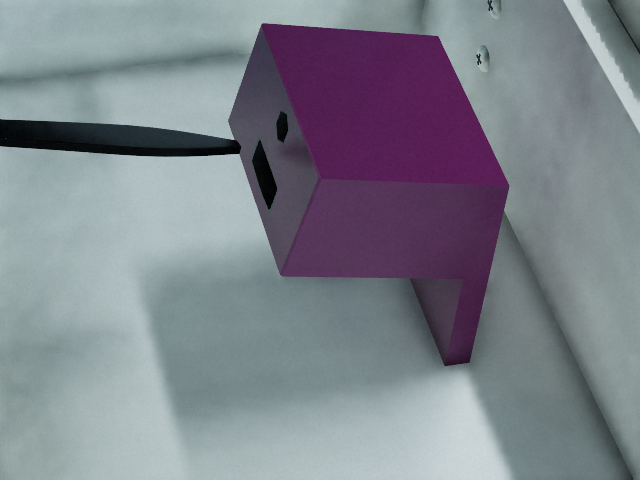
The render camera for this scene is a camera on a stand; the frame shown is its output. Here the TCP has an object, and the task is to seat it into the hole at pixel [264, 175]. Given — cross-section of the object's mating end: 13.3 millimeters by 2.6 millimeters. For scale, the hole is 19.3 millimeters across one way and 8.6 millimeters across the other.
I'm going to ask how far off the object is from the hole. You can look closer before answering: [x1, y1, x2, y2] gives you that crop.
[0, 50, 300, 350]
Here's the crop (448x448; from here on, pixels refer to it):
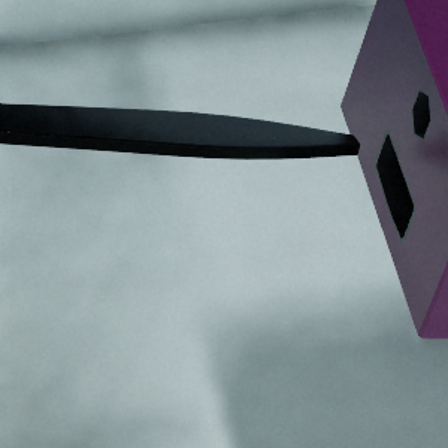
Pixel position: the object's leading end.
[356, 145]
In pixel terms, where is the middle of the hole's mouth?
[394, 187]
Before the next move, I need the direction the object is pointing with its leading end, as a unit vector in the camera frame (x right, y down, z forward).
[0.90, 0.03, 0.44]
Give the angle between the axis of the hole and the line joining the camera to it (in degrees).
69
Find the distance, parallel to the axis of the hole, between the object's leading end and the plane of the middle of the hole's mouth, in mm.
7 mm
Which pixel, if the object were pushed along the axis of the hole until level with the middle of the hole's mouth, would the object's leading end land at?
[392, 146]
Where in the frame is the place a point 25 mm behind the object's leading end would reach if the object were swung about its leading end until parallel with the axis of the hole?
[219, 139]
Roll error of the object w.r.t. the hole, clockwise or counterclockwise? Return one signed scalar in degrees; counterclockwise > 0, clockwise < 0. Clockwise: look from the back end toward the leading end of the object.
15
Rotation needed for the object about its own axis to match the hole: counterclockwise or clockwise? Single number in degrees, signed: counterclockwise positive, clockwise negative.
-15
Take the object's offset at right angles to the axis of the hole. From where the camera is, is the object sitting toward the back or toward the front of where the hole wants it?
back
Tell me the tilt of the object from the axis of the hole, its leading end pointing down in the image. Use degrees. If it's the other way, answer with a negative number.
0
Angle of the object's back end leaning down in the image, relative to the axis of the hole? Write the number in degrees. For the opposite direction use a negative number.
0
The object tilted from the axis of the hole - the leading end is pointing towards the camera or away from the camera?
away
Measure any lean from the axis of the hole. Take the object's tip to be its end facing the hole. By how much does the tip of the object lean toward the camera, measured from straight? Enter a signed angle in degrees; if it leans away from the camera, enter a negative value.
-3°
